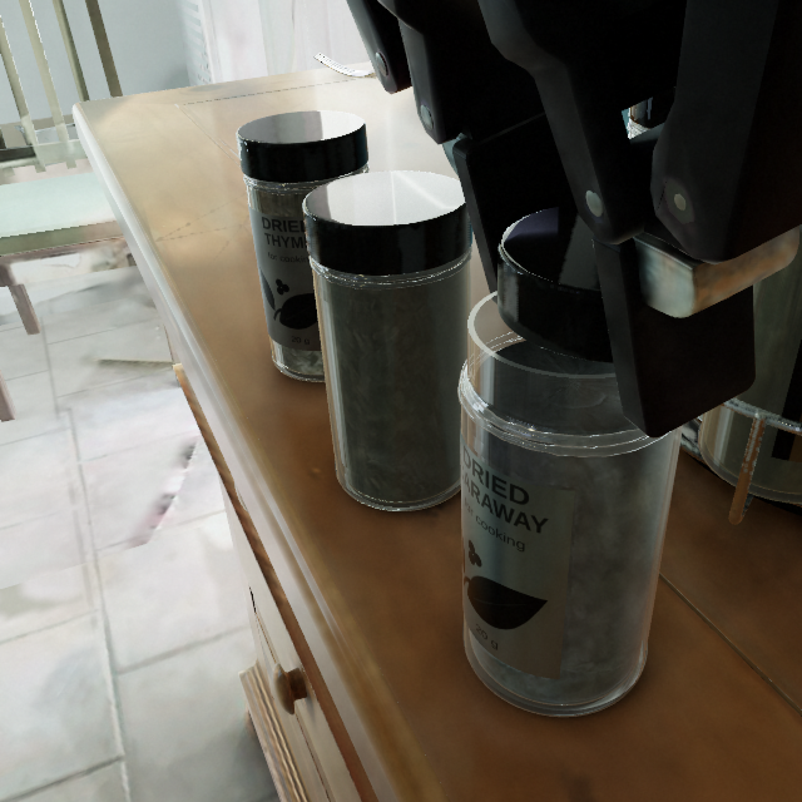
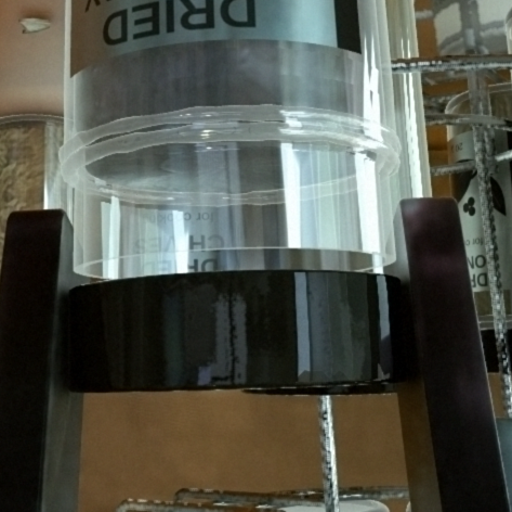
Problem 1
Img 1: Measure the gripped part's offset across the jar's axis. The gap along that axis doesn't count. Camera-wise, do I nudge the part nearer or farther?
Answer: nearer
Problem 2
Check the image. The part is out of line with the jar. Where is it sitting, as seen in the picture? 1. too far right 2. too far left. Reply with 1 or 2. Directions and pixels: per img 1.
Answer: 1
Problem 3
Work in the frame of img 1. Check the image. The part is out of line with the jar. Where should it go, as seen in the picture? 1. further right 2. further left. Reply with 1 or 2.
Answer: 2
